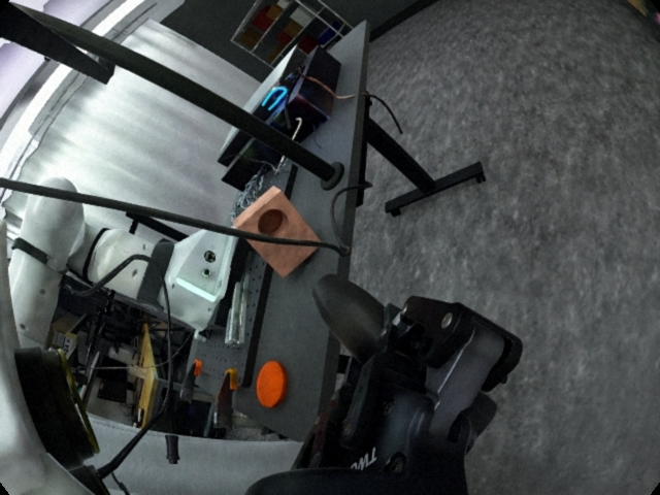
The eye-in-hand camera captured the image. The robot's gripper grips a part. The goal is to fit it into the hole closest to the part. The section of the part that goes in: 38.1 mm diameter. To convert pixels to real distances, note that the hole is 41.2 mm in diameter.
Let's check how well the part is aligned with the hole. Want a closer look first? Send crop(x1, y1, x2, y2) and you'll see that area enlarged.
crop(230, 170, 420, 360)
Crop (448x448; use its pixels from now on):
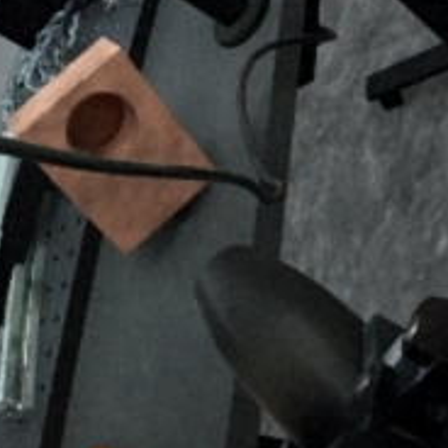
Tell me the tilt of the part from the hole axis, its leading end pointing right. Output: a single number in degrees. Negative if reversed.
-12.6
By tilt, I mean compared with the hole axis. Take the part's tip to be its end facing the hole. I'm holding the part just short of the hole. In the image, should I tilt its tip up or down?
Down
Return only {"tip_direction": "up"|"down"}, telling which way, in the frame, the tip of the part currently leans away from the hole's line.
{"tip_direction": "up"}
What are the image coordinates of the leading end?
(221, 273)
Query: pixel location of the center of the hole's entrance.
(102, 128)
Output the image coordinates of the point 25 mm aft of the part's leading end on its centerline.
(269, 322)
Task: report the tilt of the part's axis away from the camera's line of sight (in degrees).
57.4
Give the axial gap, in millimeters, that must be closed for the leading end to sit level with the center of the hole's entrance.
Hard to tell at this size: about 148 to 185 mm. A closer look would settle it.
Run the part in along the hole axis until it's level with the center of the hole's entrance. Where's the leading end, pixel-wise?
(98, 132)
